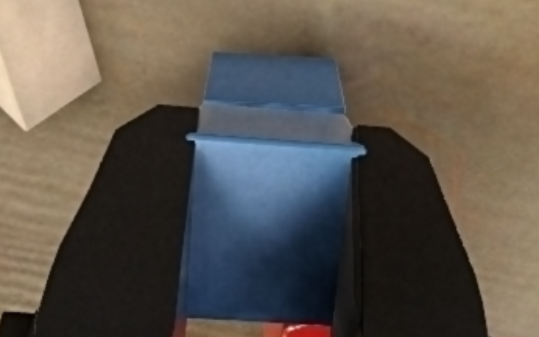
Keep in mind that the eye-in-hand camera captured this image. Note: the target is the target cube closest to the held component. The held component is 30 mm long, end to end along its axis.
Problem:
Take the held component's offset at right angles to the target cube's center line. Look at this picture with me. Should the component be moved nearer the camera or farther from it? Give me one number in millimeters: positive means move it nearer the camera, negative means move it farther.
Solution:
-6.8 mm
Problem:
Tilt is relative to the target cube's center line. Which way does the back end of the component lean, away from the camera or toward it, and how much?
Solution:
Toward the camera, 15 degrees.
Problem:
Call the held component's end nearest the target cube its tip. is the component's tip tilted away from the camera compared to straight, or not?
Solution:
yes
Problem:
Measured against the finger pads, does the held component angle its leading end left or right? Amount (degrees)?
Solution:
Left, 1°
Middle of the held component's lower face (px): (267, 183)
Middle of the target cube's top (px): (270, 169)
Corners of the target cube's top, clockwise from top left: (202, 99), (346, 107), (333, 232), (199, 227)
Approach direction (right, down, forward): [-0.05, -0.40, 0.91]
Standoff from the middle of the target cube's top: 18.3 mm
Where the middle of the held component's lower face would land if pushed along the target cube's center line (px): (268, 139)
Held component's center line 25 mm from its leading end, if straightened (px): (266, 262)
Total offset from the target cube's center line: 6.8 mm
